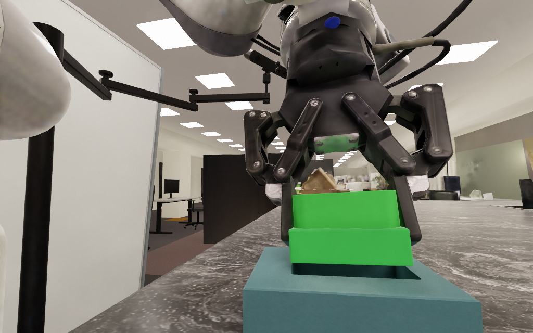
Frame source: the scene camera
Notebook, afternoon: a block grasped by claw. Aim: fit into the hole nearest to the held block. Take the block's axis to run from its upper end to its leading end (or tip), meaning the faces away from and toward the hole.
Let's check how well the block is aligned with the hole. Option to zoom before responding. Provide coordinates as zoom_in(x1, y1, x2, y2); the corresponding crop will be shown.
zoom_in(220, 43, 510, 333)
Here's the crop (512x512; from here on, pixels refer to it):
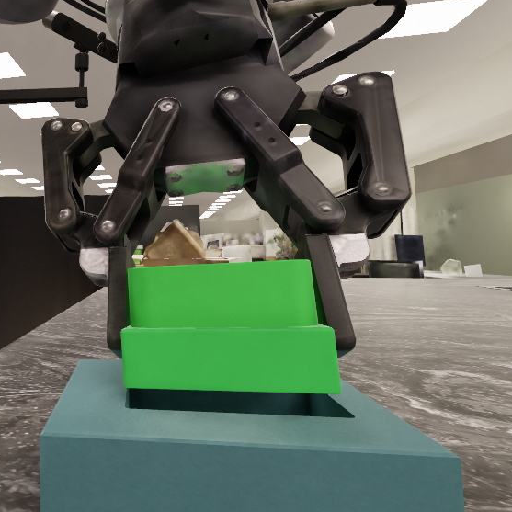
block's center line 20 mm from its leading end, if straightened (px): [221, 319]
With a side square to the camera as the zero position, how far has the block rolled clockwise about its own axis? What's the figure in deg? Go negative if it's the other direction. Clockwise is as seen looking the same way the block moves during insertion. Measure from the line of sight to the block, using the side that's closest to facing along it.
-2
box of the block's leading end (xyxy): [123, 368, 343, 394]
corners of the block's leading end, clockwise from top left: [137, 368], [314, 371], [343, 394], [123, 388]
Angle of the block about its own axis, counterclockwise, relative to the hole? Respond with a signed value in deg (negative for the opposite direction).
-8
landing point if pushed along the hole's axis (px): [223, 394]
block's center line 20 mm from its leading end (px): [217, 319]
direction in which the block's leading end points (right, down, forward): [0.04, 0.98, -0.17]
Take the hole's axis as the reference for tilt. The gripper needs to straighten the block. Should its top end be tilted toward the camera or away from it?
toward
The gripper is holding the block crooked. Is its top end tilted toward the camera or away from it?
away
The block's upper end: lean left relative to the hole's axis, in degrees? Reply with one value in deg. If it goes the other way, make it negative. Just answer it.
3
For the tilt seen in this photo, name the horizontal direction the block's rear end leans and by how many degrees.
Left, 3°
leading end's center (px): [223, 379]
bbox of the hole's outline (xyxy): [124, 373, 357, 418]
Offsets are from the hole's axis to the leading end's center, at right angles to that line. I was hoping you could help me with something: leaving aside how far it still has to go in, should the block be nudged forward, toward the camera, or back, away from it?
back
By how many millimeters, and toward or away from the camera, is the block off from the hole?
2 mm toward the camera.
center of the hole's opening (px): [224, 392]
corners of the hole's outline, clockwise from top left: [128, 373], [308, 379], [357, 418], [124, 408]
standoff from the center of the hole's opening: 5 mm
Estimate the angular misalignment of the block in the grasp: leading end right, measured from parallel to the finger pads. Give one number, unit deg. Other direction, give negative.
0
